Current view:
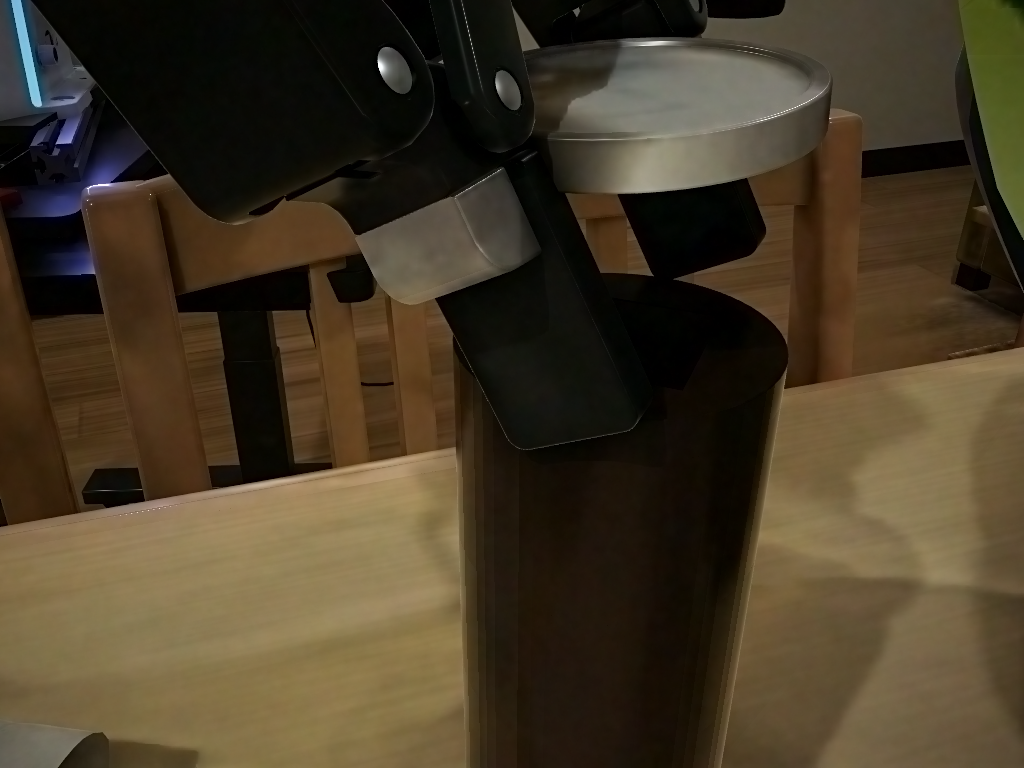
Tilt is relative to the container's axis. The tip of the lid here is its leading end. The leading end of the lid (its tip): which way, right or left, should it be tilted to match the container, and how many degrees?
Left, 4.1°
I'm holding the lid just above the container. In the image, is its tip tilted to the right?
Yes
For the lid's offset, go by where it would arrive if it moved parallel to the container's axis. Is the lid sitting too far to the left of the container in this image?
Yes
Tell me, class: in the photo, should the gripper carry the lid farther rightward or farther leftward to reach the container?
It should carry it farther rightward.
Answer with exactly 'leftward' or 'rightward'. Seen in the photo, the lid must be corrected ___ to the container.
rightward
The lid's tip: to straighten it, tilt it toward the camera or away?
Toward, by 2.9°.
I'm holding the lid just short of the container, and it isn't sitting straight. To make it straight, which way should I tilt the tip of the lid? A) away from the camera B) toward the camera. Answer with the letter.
B
